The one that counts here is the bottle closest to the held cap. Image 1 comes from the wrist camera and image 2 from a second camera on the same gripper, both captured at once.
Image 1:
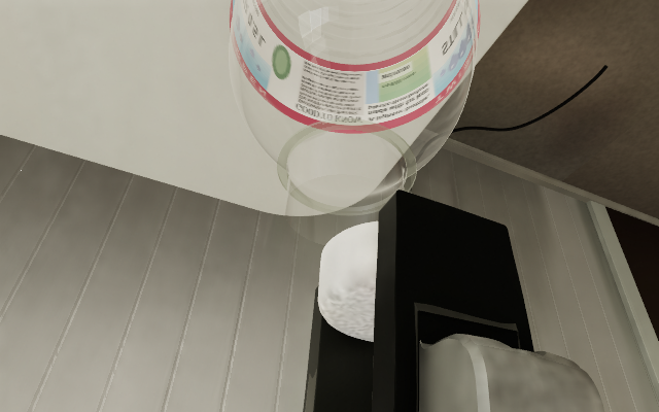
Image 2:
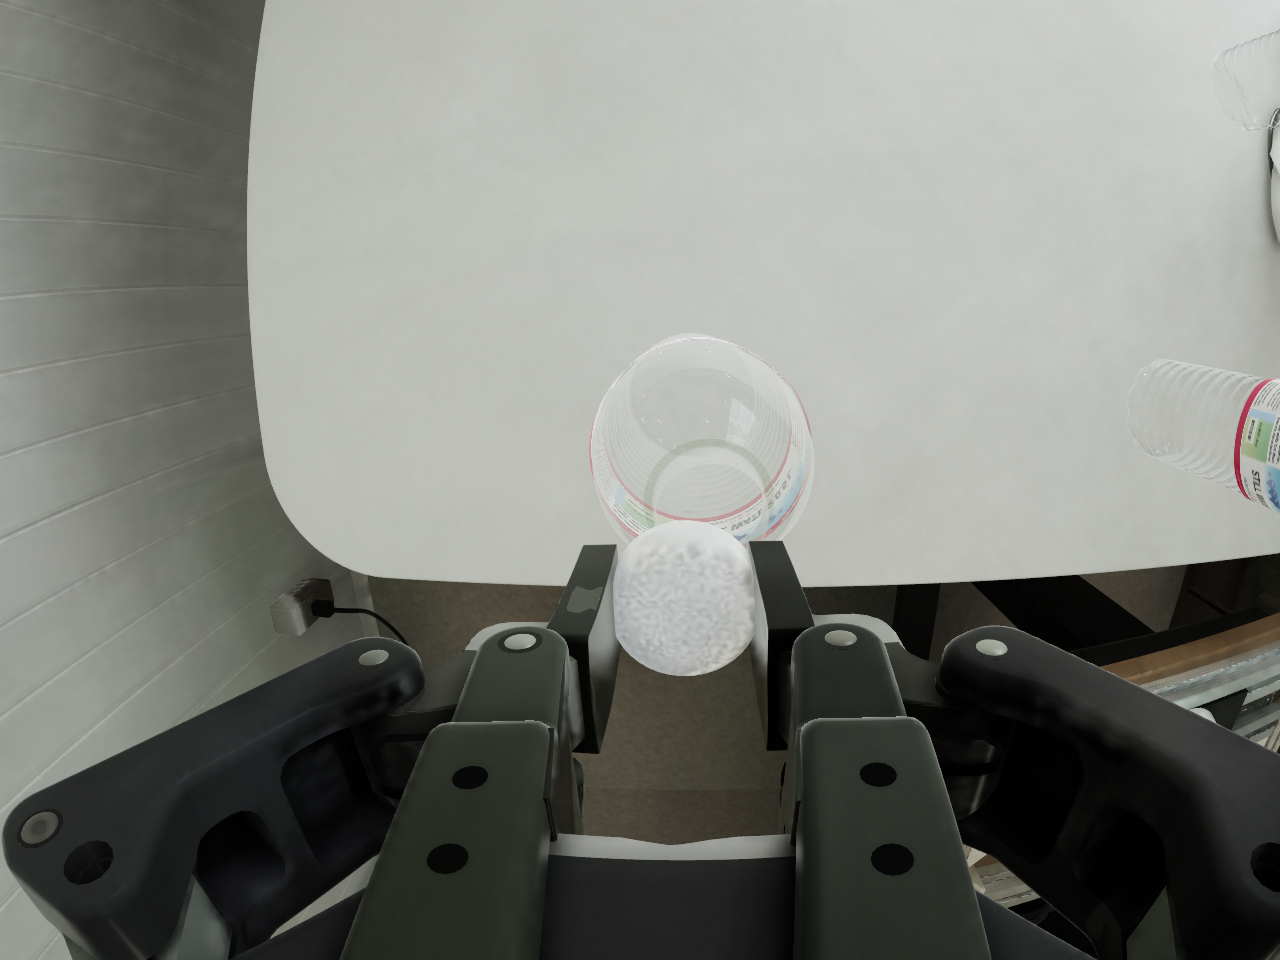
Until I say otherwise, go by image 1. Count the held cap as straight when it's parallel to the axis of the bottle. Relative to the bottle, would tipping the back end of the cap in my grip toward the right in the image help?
Yes
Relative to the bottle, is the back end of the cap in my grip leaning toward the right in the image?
No
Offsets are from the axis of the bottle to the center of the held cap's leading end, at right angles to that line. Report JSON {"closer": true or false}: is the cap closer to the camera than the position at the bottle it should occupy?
{"closer": false}
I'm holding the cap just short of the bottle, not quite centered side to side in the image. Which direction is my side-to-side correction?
Leftward.
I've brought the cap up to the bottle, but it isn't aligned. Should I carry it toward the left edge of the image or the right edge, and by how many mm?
The left edge, 9 mm
